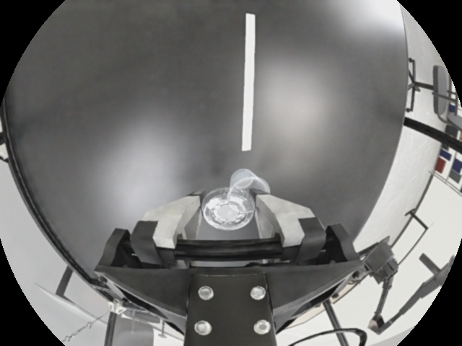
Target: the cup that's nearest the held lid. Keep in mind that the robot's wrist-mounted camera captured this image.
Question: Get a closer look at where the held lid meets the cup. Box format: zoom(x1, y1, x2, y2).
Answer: zoom(170, 130, 320, 280)
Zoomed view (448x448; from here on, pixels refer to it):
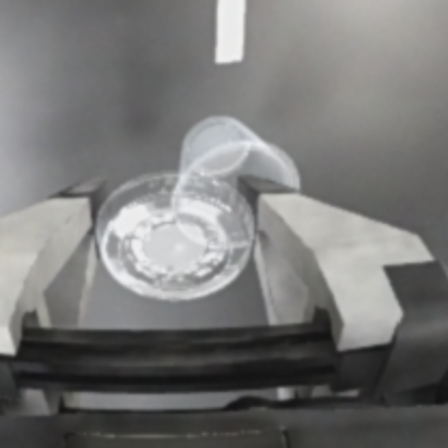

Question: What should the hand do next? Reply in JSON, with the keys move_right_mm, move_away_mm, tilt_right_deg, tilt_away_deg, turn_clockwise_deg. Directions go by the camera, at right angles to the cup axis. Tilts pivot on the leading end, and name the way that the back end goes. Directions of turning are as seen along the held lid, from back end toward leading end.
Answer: {"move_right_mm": 21.7, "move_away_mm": 5.7, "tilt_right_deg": 7, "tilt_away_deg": -1, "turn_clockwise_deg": 0}

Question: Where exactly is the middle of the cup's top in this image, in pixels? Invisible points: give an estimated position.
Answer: [237, 199]

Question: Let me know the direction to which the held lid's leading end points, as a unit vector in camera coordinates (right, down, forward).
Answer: [-0.02, -0.51, 0.86]

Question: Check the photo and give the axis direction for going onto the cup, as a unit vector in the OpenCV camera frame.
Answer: [-0.13, -0.46, 0.88]

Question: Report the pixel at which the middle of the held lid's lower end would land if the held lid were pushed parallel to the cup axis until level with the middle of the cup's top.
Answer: [169, 205]

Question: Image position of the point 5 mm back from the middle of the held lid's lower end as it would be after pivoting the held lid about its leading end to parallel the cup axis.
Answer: [177, 246]
